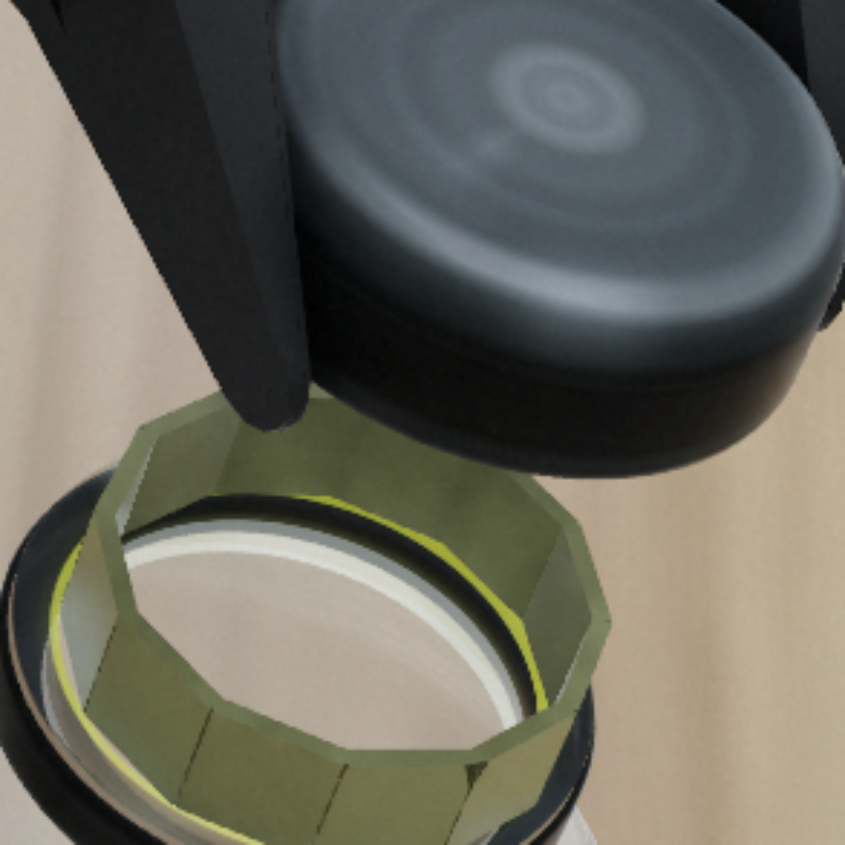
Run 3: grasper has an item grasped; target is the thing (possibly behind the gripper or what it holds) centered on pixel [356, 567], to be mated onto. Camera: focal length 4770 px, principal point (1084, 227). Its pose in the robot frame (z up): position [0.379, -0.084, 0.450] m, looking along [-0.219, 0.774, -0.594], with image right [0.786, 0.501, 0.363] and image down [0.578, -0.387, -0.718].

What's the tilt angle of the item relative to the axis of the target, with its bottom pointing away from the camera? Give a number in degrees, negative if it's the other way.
0

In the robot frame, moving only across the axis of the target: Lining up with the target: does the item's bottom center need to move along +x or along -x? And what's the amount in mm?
+x, 1 mm

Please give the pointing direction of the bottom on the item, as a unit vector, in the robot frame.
[-0.01, -0.01, -1.00]

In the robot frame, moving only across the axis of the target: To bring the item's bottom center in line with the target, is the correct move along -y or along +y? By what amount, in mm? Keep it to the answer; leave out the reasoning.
-y, 4 mm

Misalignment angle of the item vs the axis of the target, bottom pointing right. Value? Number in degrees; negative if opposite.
-1

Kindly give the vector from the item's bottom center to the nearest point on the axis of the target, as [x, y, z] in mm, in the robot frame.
[0.8, -4.5, 0.0]

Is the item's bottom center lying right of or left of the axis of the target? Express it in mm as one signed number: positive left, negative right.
-1

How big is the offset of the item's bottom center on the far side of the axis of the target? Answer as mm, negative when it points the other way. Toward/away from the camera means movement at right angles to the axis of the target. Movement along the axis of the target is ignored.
4

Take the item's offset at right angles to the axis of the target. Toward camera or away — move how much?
4 mm toward the camera.
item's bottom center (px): (501, 252)
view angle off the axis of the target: 46°
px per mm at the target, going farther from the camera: 10.5
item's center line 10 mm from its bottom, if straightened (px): (548, 138)
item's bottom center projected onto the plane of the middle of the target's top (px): (388, 531)
